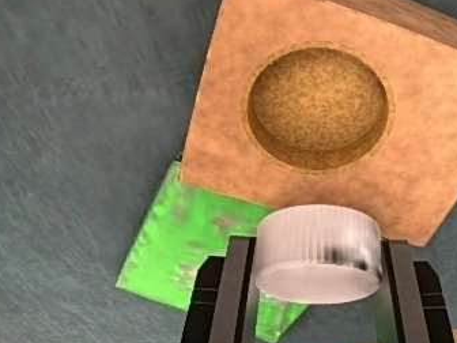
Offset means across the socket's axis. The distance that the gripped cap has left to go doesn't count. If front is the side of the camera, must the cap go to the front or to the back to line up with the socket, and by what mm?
To the front, 23.5 mm.
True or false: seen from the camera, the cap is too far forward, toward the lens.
False
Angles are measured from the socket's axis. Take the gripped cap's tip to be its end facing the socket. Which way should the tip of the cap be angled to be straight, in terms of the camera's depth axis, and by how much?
Away from the camera, 20°
